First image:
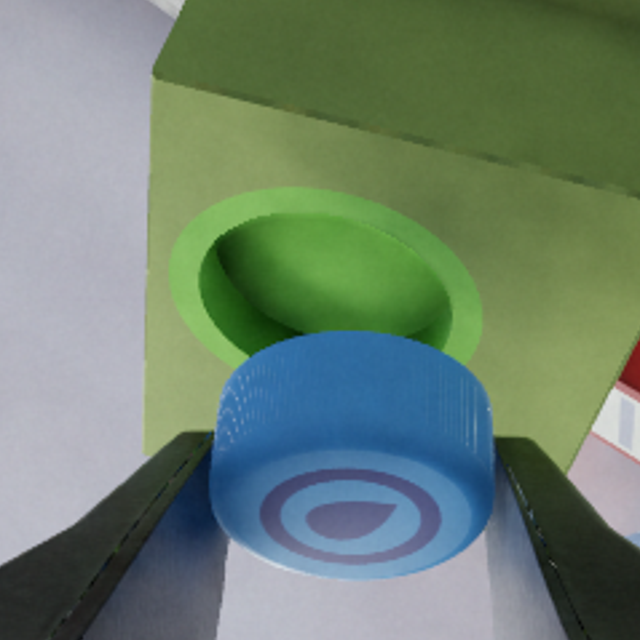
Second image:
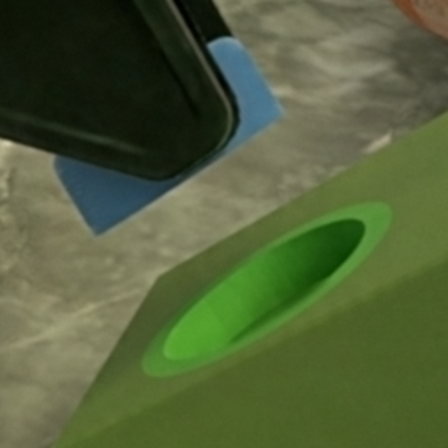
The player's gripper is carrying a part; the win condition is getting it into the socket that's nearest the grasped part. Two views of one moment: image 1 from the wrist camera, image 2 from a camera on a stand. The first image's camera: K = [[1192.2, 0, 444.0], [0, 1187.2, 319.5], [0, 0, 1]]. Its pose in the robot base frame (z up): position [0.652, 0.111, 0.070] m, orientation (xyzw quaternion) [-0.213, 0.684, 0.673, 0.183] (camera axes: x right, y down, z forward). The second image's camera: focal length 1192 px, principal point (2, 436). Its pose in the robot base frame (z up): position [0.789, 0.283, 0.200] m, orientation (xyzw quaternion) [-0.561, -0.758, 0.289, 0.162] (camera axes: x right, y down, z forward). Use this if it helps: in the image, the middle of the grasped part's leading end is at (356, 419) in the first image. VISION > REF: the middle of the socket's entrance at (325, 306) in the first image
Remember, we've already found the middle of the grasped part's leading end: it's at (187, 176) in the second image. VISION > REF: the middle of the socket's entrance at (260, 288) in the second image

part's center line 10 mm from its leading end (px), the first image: (352, 488)
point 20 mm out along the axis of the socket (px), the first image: (293, 426)
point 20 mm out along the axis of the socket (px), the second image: (186, 176)
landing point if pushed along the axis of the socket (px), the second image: (254, 276)
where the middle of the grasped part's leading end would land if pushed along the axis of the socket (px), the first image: (381, 306)
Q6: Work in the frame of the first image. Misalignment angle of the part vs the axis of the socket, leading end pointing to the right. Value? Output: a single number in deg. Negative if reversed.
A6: -7
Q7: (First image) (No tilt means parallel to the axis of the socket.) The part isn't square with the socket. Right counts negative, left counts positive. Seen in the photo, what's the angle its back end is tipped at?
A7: -7°
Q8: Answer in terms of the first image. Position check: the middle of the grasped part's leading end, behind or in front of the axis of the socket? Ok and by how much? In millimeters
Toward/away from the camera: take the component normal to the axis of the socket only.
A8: 2.7 mm in front
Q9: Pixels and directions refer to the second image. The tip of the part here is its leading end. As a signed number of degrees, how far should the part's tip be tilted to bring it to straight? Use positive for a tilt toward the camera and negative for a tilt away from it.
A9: -7°
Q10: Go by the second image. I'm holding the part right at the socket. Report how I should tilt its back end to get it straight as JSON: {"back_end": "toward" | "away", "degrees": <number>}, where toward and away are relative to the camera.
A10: {"back_end": "toward", "degrees": 7}
